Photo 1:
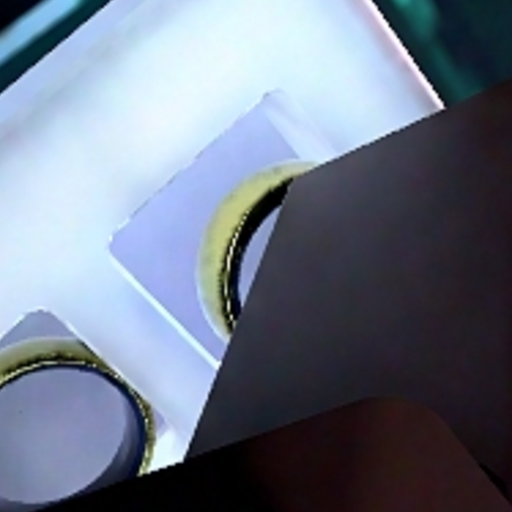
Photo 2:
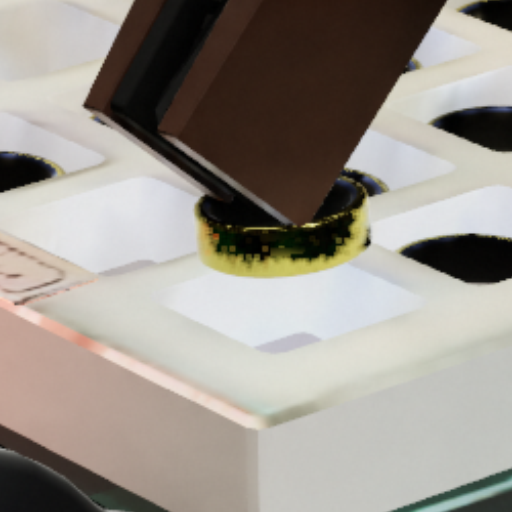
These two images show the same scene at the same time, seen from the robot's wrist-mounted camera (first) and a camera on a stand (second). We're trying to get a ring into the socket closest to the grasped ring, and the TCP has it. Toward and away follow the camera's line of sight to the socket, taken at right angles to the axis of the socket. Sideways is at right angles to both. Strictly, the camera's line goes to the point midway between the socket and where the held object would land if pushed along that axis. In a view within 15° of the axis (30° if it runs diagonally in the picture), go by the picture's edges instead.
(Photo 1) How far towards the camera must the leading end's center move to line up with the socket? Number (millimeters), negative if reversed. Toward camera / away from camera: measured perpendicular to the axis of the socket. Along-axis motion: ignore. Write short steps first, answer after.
Photo 1: leading end at (292, 261), socket at (266, 248)
Photo 2: leading end at (285, 249), socket at (288, 299)
Let g be the gap along the axis, d the offset away from photo 1's camera, and s the offset downward in photo 1
s ≈ -0.1 mm
In photo 1 it looks 3.2 mm out along the axis: 0.41 g + 0.91 d = 3.2
In photo 2 it looks 6.6 mm out along the axis: 0.92 g + 0.2 d + 0.32 s = 6.6
Solving: g = 7.1 mm, d = 0.3 mm
Final answer: 0.3

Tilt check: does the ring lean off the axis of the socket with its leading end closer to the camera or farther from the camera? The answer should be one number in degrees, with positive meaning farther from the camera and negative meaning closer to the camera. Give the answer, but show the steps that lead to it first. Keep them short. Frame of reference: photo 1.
If it were straight, the ring would be seen about 26° from end-on
It's seen about 31° from end-on
Its rear end leans 31 - 26 = 5° farther from the camera, so its leading end points closer to the camera
Final answer: -5

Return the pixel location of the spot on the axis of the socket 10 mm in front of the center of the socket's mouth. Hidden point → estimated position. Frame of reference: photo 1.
(299, 266)

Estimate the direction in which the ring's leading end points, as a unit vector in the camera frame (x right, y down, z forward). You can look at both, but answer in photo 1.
[-0.55, -0.23, 0.81]

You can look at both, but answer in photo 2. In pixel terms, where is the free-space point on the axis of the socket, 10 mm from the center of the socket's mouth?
(287, 229)

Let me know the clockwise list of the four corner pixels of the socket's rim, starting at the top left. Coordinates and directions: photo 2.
(145, 295), (303, 245), (432, 303), (272, 355)

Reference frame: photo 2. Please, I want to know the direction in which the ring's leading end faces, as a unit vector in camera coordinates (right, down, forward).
[0.09, 0.94, 0.33]

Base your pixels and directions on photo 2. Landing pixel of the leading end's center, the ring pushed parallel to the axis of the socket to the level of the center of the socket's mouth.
(285, 298)

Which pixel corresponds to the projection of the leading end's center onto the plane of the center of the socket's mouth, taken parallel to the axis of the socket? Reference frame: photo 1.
(269, 249)

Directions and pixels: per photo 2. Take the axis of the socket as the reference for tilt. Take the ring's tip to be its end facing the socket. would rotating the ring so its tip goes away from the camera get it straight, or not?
yes

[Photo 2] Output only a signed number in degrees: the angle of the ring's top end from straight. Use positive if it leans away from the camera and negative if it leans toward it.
2
